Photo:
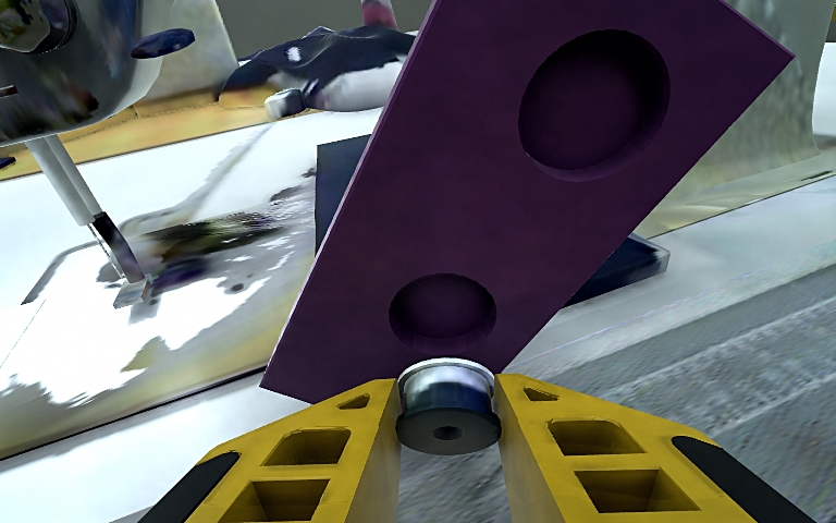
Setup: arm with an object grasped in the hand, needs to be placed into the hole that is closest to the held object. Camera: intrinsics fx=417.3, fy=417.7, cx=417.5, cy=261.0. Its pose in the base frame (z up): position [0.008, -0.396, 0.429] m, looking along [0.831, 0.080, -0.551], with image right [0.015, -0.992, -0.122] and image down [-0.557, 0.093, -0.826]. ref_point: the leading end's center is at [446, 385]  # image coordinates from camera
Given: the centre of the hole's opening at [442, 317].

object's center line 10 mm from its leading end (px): [447, 429]
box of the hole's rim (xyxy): [388, 273, 496, 355]
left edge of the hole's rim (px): [388, 319]
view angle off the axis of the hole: 41°
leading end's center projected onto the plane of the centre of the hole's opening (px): [443, 327]
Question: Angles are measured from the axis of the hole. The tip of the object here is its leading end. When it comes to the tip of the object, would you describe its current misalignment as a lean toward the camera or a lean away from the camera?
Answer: Toward
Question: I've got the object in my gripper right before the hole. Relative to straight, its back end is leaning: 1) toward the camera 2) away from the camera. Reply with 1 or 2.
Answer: 2
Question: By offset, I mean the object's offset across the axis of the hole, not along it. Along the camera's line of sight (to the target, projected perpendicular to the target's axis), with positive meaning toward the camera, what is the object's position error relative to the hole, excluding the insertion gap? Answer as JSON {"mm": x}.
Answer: {"mm": -3.5}
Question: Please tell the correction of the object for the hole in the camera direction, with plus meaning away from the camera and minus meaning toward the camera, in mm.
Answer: -3.5 mm
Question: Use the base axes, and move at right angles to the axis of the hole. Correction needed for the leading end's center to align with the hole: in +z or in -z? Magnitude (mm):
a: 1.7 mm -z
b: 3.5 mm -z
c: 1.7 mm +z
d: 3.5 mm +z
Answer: d
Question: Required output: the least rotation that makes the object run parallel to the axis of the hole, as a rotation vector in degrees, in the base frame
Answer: [0, 9, 1]
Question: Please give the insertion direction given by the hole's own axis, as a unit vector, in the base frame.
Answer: [1.00, 0.00, 0.00]
